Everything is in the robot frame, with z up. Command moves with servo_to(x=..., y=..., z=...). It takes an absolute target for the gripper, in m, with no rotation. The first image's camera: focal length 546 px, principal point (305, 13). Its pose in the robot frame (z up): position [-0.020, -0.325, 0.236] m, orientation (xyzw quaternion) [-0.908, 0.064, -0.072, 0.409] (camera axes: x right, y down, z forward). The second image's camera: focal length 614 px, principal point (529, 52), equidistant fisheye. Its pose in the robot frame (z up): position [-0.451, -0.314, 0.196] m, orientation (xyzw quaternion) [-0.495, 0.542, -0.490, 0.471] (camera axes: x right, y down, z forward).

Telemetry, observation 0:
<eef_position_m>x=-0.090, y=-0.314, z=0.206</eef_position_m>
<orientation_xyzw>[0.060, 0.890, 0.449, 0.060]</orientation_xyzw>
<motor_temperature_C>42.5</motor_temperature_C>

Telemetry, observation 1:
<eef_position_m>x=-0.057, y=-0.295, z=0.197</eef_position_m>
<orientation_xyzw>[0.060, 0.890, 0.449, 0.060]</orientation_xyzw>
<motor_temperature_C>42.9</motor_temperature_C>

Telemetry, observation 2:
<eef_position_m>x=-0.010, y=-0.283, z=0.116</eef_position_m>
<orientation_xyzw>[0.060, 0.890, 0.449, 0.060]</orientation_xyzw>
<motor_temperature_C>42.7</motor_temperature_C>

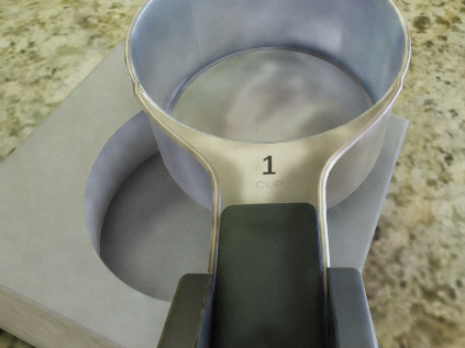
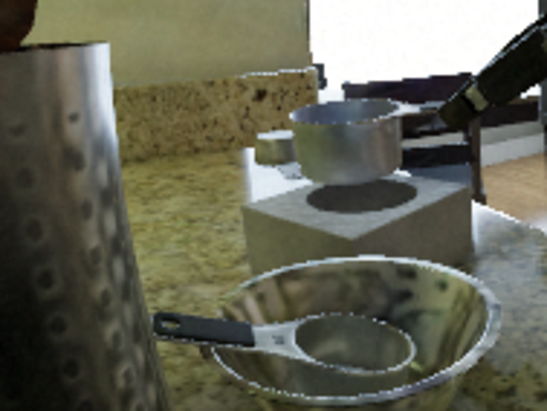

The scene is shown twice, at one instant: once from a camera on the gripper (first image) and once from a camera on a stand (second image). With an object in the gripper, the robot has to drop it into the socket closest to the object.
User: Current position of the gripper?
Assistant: x=-0.010, y=-0.283, z=0.116
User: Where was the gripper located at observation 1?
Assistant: x=-0.057, y=-0.295, z=0.197
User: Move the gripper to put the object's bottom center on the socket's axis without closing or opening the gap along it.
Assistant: servo_to(x=-0.034, y=-0.295, z=0.116)
